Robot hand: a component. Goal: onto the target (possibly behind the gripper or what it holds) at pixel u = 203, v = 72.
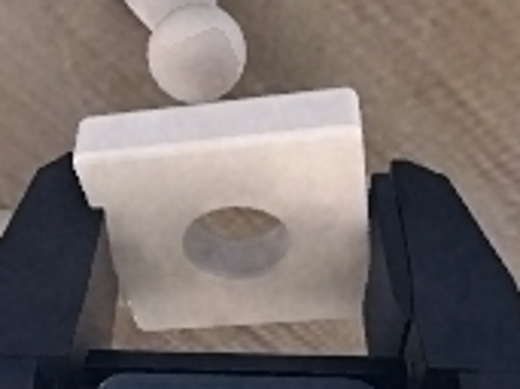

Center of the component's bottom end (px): (235, 200)
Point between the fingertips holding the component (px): (240, 197)
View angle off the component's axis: 46°
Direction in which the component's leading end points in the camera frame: [0.07, -0.74, 0.66]
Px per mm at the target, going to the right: 5.2
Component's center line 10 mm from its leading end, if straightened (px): (246, 232)
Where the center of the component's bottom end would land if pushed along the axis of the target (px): (206, 116)

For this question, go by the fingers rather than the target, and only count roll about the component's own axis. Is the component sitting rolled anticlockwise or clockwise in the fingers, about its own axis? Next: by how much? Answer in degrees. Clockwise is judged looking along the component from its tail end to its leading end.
Anticlockwise, 9°

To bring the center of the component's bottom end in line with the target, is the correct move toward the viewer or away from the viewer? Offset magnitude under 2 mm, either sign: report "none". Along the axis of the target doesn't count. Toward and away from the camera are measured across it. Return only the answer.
Toward

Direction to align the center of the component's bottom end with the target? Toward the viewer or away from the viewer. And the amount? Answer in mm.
Toward, 9 mm

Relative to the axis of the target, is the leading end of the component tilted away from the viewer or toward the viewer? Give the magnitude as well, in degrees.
Toward, 11°

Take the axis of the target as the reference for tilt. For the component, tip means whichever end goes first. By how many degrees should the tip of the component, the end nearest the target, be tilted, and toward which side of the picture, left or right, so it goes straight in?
14° to the left
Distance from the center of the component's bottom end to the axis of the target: 10 mm
